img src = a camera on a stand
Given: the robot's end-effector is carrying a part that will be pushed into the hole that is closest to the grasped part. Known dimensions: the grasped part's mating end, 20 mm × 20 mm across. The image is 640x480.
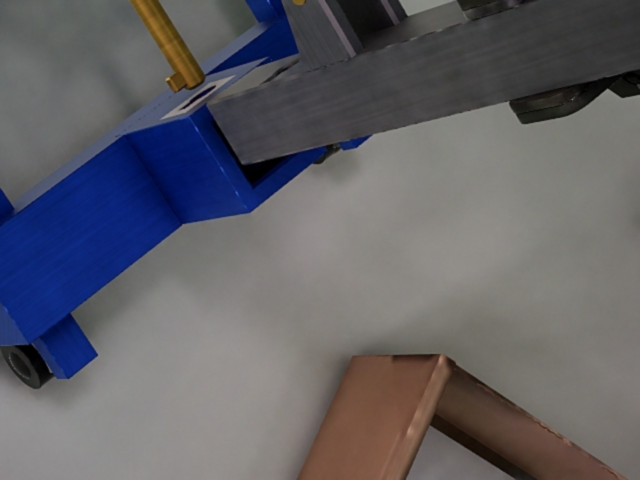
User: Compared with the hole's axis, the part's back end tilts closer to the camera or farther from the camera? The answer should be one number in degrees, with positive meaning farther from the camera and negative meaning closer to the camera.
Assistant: 1

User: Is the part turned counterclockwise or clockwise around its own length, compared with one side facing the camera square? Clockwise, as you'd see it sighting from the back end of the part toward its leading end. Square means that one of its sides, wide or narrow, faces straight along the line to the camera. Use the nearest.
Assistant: counterclockwise

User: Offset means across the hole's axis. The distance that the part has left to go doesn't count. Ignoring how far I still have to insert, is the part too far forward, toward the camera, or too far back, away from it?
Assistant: It's too far forward.

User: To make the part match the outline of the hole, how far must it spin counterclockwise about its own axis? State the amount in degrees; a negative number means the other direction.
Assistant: 1

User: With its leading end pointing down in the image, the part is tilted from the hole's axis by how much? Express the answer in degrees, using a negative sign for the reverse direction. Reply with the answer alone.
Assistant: 1

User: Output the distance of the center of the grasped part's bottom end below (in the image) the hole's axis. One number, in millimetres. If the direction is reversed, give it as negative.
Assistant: -5

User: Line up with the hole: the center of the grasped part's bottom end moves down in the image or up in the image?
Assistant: down

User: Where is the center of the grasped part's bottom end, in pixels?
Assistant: (249,116)

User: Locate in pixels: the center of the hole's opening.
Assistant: (259,134)

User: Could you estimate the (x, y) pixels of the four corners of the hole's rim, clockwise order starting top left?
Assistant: (212,122), (266,82), (305,145), (252,186)

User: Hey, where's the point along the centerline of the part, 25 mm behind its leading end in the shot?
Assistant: (296,102)

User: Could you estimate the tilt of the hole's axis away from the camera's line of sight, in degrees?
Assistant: 31

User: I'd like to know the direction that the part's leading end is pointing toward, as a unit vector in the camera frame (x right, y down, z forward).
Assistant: [-0.53, 0.09, 0.85]

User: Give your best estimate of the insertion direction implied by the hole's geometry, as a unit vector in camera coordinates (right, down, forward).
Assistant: [-0.52, 0.07, 0.85]

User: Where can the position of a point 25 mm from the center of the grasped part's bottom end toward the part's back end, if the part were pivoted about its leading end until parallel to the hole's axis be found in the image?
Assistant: (296,104)

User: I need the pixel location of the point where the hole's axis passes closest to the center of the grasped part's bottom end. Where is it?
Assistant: (279,129)

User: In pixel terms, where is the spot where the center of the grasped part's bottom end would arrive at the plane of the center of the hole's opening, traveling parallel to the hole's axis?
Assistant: (229,121)
